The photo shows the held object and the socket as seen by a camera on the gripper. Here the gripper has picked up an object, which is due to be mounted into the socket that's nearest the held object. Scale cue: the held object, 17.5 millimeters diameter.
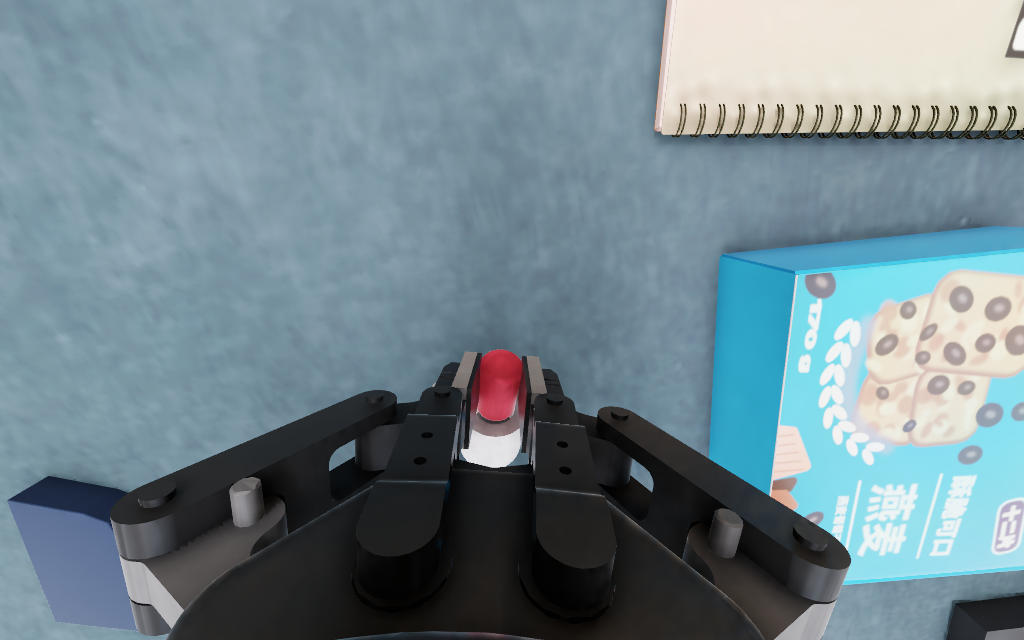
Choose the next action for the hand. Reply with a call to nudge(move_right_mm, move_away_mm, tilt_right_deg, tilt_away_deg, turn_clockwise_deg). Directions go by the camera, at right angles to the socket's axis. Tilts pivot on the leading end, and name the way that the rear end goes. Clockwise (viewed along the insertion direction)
nudge(-0.3, 0.1, 0, 0, 0)
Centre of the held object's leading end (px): (495,405)
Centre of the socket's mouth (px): (494,406)
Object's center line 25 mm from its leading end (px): (500,370)
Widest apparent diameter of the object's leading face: 39 px
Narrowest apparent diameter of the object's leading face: 33 px
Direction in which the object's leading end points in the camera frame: [-0.12, 0.73, 0.68]
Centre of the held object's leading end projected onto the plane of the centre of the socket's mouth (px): (495,406)
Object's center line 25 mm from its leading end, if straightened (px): (500,370)
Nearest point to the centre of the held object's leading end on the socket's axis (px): (494,405)
